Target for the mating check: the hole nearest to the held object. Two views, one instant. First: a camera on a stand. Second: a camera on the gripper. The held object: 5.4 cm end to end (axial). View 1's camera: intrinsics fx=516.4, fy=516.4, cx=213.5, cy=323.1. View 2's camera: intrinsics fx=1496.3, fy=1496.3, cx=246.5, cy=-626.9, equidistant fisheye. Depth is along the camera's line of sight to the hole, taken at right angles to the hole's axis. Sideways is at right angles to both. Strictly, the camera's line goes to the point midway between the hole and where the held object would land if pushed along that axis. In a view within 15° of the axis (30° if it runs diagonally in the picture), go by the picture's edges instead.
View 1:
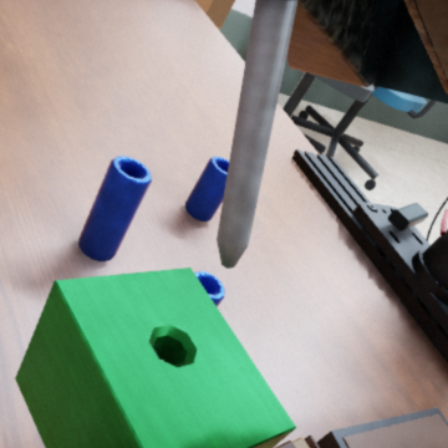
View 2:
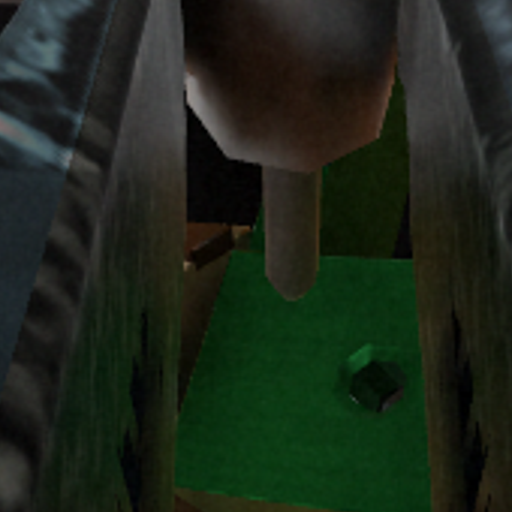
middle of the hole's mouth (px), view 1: (173, 345)
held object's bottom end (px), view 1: (227, 266)
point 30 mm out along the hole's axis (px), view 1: (274, 203)
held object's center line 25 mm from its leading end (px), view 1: (265, 61)
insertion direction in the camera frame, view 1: [-0.46, 0.61, 0.64]
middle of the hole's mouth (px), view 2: (373, 381)
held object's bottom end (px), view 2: (292, 293)
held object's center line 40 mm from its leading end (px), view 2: (291, 25)
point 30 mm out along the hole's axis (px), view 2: (246, 259)
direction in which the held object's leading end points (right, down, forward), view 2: [0.02, 0.89, 0.45]
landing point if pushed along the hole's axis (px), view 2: (369, 368)
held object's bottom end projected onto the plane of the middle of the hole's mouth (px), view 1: (168, 350)

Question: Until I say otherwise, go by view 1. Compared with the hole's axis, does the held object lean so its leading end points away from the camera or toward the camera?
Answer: toward

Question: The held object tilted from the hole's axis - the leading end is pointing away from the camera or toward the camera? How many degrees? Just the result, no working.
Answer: toward, 5 degrees

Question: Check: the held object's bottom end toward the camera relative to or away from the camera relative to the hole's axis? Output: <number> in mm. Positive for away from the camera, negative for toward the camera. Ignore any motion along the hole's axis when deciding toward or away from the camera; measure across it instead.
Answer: -1.6

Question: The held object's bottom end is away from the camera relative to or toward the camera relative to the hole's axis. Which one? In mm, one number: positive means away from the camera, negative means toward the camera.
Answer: -1.6

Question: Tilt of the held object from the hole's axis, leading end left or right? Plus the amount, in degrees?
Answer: right, 22 degrees

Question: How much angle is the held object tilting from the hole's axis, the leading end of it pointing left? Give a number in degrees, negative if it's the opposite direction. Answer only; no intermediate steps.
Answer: -22

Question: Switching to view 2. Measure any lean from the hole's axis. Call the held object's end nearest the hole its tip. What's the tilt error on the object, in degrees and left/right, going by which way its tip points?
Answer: 23° left

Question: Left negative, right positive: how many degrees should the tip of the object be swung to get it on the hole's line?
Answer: 23°

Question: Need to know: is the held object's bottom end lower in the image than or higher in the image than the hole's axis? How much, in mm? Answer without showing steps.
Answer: higher, 1.6 mm

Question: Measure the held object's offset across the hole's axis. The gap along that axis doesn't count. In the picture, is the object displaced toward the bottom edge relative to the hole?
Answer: No
